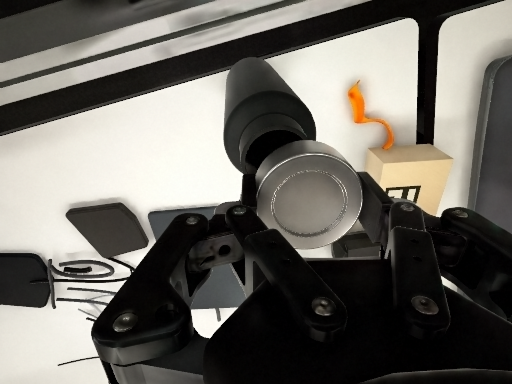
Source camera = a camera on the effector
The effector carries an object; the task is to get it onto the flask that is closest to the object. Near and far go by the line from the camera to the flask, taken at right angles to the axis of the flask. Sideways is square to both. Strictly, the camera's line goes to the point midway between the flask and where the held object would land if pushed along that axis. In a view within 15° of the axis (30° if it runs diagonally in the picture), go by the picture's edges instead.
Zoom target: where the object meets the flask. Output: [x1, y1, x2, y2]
[170, 60, 380, 270]
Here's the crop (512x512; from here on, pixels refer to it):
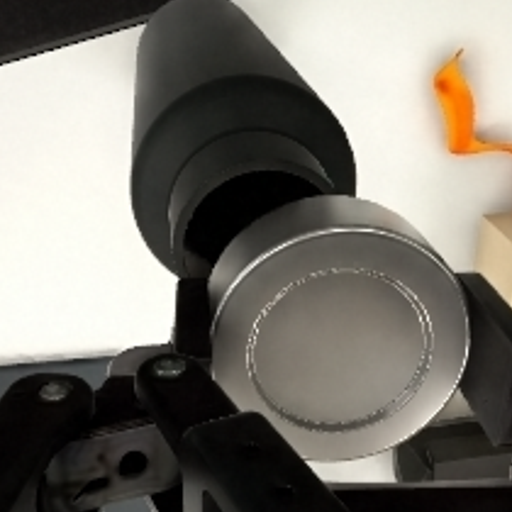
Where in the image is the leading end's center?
[322, 311]
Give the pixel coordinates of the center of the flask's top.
[262, 248]
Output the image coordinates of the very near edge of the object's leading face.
[283, 203]
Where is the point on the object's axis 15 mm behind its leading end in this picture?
[334, 340]
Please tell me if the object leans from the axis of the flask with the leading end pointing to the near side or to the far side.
Far side
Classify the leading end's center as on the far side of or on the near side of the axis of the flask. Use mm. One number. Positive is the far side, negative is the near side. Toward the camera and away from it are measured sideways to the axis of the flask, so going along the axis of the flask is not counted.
7.2
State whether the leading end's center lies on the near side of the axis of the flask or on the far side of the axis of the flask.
Far side
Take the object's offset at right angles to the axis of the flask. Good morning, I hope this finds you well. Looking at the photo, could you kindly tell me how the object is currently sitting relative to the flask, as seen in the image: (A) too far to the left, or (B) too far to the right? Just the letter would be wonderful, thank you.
B
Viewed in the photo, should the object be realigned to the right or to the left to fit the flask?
Left
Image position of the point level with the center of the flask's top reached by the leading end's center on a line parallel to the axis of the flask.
[300, 259]
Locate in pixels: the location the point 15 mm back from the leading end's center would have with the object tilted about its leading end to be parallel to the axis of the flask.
[337, 344]
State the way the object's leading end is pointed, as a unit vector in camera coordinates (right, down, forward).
[-0.02, -0.43, 0.90]
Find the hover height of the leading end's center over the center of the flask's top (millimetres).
28.8 mm
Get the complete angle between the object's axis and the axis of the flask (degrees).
5°
